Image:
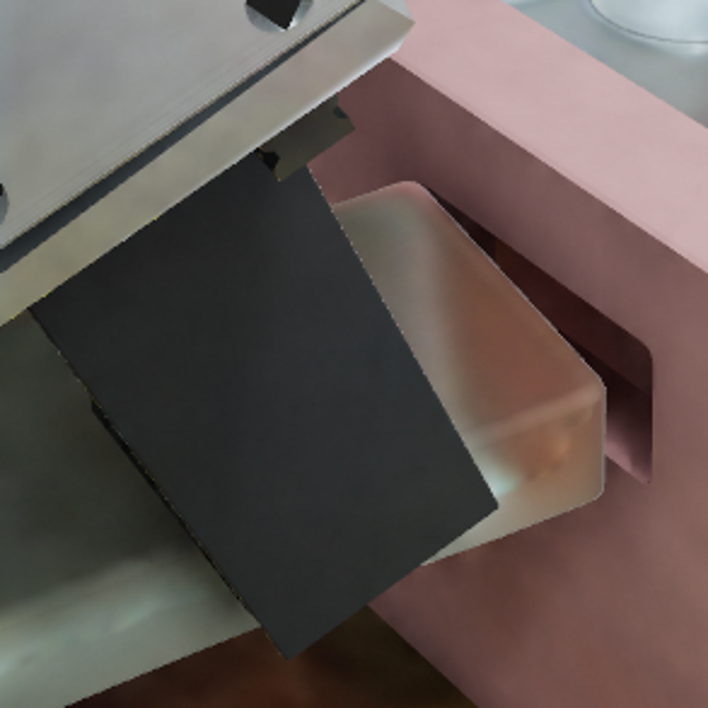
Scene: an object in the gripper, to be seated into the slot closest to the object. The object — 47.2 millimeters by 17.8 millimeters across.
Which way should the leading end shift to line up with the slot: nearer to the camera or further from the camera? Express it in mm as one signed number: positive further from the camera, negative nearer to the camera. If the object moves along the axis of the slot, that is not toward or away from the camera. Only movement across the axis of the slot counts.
0.1

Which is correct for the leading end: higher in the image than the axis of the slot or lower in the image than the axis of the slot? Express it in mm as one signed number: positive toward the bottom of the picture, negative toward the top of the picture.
-0.5

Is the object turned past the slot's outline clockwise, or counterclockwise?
clockwise

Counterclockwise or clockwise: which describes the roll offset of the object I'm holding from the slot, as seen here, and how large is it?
Clockwise, 7°.

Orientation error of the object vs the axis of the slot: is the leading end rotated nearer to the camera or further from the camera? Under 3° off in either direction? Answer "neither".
nearer

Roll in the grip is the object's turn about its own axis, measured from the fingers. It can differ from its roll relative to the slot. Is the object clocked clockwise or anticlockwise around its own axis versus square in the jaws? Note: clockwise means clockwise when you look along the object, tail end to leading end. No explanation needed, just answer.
clockwise

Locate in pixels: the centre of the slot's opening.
[530, 329]

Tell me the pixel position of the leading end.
[514, 331]

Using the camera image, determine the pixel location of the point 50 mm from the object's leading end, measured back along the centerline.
[134, 471]

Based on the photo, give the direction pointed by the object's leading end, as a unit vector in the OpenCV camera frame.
[0.85, -0.34, 0.39]

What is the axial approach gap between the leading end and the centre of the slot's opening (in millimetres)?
2.2 mm

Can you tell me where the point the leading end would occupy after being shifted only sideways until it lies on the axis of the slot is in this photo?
[515, 335]

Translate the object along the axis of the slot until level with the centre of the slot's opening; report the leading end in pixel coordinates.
[529, 325]
